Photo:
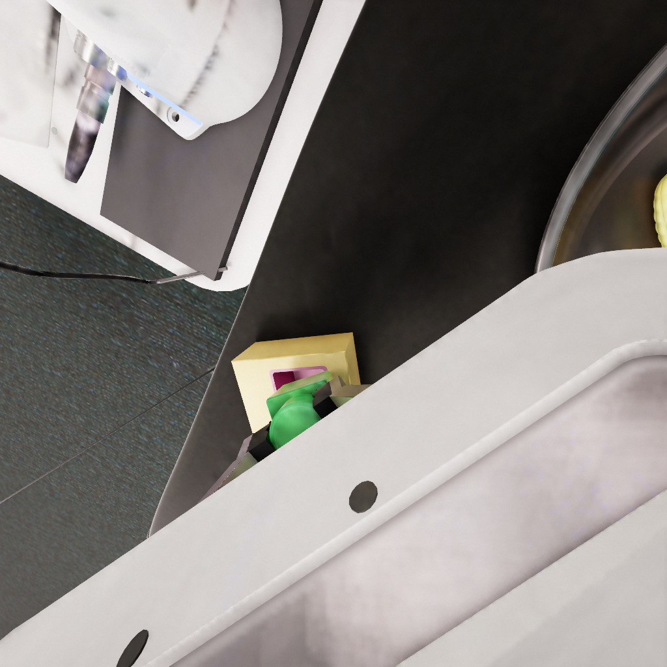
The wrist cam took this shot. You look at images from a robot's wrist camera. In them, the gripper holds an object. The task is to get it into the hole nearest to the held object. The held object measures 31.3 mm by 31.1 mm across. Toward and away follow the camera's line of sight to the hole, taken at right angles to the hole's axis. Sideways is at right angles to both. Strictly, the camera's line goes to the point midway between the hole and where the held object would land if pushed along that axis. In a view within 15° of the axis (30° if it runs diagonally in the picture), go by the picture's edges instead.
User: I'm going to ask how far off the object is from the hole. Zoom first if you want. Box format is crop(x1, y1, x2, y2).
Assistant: crop(180, 310, 410, 540)
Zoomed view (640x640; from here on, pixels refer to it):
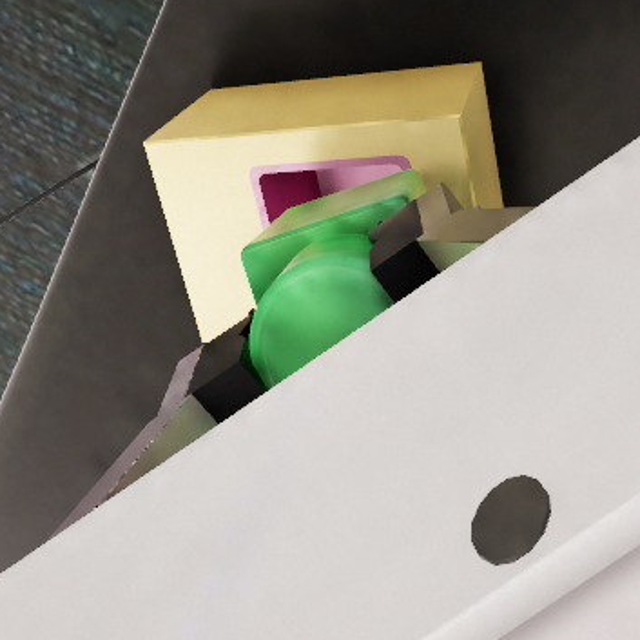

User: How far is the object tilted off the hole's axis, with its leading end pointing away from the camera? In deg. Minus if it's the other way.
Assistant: 20.8

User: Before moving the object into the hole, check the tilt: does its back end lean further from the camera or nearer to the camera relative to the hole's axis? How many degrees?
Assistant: Nearer, 20.8°

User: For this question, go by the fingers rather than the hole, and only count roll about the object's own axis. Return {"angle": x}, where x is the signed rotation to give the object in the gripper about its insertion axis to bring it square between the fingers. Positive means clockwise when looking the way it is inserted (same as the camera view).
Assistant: {"angle": -16.1}

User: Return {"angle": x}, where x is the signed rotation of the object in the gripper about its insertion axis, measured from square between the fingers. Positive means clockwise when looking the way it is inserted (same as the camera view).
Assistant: {"angle": 16.1}

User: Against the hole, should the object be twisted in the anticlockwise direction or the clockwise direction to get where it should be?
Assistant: clockwise

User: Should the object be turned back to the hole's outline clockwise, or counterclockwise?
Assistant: clockwise

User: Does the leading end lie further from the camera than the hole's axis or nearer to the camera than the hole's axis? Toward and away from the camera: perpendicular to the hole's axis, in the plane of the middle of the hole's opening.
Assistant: Nearer

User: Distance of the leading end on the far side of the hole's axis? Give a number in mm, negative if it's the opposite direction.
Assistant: -6

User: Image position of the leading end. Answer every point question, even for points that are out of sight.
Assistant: (372, 256)

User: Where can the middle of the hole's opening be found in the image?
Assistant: (342, 237)

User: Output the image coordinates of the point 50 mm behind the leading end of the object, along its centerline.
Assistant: (337, 335)

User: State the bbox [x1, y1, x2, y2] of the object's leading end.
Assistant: [282, 165, 463, 346]

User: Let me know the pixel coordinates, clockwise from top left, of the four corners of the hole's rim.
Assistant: (256, 174), (401, 163), (427, 299), (289, 303)

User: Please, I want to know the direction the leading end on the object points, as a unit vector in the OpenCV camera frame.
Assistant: [0.04, 0.01, 1.00]

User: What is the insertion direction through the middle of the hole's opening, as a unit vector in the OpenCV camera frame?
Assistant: [0.18, -0.32, 0.93]

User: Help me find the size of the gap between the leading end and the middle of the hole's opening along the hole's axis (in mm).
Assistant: 9 mm

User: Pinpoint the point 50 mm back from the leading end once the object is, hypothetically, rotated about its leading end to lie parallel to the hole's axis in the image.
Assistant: (292, 431)

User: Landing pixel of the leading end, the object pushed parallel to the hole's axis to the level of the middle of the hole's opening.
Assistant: (382, 234)
